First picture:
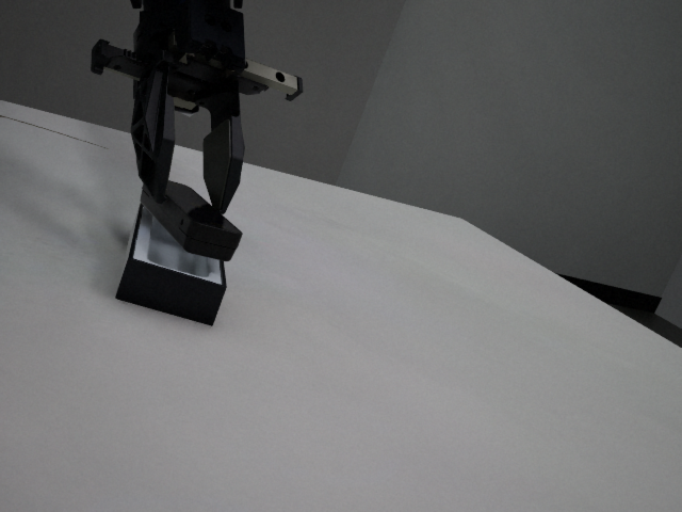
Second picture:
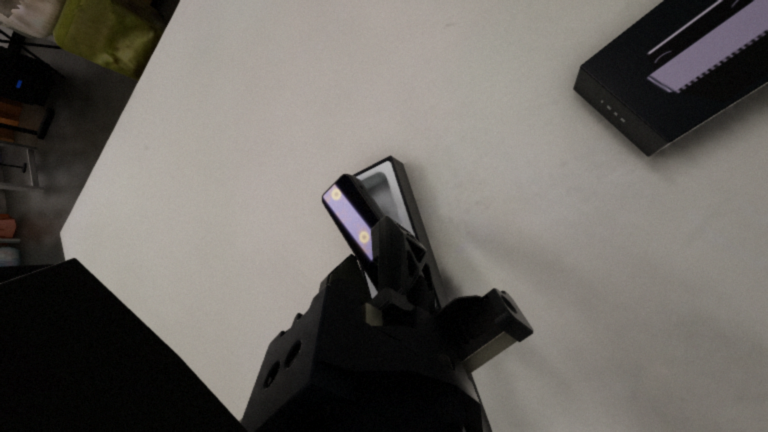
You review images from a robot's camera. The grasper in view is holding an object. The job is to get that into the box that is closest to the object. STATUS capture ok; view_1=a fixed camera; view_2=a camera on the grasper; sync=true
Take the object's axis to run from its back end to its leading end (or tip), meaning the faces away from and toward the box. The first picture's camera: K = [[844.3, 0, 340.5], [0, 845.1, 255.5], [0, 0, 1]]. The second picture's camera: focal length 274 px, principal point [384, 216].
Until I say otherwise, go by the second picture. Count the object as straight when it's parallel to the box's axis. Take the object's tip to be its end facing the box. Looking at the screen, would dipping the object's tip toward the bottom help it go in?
Yes
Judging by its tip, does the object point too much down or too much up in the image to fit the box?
up
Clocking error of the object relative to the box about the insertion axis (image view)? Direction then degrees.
CCW 18 deg
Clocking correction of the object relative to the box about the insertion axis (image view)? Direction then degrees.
CW 18 deg
